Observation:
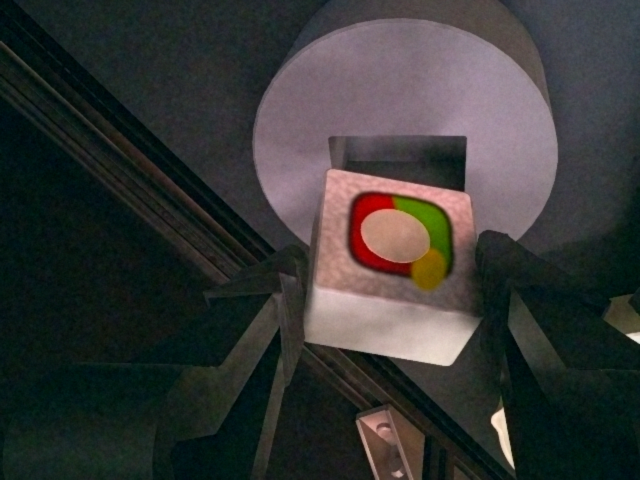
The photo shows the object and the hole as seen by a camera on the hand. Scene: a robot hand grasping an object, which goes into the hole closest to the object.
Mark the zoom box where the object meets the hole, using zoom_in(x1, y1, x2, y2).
zoom_in(200, 70, 510, 380)
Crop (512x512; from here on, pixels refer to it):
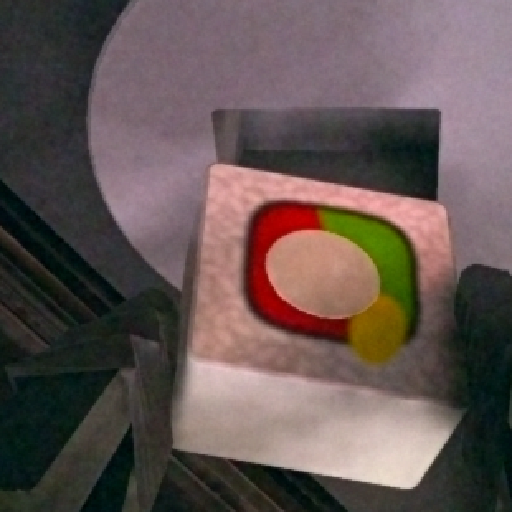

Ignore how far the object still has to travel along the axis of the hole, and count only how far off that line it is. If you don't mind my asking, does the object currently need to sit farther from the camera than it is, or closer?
farther

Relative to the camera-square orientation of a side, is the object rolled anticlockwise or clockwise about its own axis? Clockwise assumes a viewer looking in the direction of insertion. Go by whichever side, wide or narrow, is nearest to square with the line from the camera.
Clockwise

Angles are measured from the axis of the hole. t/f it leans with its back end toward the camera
false

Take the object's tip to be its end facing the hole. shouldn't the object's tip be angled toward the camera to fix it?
no

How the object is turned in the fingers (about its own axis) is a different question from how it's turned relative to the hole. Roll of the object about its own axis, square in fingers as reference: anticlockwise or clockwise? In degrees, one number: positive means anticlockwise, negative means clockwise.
-14.1

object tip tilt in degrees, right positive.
-6.5

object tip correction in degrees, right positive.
6.5

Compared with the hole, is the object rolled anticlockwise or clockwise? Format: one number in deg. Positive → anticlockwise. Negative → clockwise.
-16.9

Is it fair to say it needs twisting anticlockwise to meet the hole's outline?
Yes
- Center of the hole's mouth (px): (325, 165)
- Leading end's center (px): (312, 226)
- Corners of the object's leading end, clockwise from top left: (207, 157), (448, 201), (405, 288), (187, 250)
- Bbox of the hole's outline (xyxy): [210, 107, 441, 220]
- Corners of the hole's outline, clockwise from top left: (210, 108), (441, 107), (436, 220), (224, 215)
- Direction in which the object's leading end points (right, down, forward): [0.09, -0.75, 0.65]
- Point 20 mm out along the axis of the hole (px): (312, 234)
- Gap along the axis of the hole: 21.1 mm
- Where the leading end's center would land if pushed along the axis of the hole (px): (326, 153)
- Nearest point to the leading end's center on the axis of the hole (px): (311, 238)
